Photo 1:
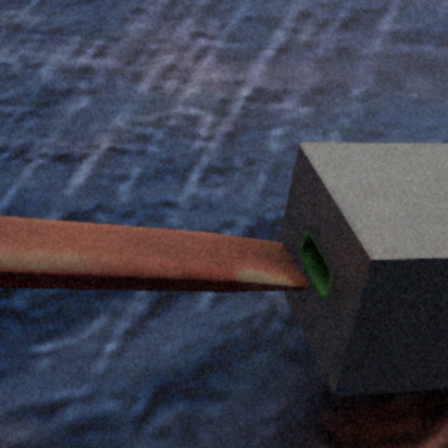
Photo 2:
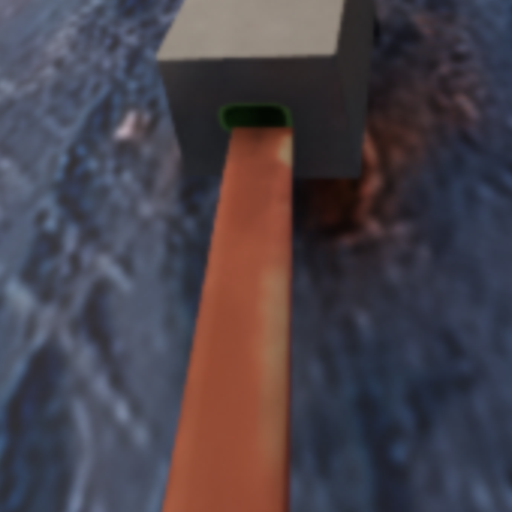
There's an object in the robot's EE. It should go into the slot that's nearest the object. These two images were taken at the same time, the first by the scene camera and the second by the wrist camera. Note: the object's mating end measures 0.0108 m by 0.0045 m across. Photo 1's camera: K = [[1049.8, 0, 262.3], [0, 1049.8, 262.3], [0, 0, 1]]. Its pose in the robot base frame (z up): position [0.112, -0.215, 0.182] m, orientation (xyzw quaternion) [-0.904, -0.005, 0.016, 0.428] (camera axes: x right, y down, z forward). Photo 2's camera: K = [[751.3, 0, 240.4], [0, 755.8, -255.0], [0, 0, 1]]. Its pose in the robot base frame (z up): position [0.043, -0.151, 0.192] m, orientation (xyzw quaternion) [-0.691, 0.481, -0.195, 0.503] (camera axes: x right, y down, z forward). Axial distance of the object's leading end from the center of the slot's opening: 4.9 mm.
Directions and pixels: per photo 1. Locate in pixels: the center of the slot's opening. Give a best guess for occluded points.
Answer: [315, 264]

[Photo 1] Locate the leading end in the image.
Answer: [294, 265]

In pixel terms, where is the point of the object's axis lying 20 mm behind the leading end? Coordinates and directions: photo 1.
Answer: [182, 260]

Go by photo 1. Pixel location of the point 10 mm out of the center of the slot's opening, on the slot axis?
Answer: [255, 266]

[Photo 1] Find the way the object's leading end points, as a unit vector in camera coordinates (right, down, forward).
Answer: [0.82, 0.04, 0.57]

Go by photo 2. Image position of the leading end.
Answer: [262, 129]

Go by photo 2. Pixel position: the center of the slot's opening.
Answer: [254, 118]

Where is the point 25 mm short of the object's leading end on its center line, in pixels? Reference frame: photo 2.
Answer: [252, 225]

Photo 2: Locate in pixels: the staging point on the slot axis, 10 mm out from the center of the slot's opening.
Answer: [242, 162]

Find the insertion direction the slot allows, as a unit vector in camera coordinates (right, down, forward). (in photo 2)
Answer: [0.22, -0.26, 0.94]

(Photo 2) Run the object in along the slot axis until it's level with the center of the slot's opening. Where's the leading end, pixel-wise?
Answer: [268, 109]

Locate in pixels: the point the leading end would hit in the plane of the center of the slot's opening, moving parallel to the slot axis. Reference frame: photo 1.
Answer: [323, 264]

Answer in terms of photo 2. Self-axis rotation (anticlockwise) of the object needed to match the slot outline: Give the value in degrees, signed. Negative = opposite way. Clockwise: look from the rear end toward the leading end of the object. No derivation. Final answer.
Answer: 7

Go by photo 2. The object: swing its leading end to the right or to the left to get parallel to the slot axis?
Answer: Right

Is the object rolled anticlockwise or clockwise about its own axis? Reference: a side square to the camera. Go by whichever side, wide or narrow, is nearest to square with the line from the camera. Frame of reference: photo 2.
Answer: Anticlockwise

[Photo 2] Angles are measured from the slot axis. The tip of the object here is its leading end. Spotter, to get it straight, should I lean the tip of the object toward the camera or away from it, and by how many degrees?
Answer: Toward the camera, 15°

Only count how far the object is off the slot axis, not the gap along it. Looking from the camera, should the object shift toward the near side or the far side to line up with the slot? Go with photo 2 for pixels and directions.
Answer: Far side

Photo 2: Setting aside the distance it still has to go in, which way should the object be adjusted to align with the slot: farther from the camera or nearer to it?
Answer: Farther

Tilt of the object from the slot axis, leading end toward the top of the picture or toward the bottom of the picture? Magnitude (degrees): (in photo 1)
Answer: Down, 4°

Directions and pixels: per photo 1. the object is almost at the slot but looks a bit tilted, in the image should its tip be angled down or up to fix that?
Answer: its tip should be angled up.
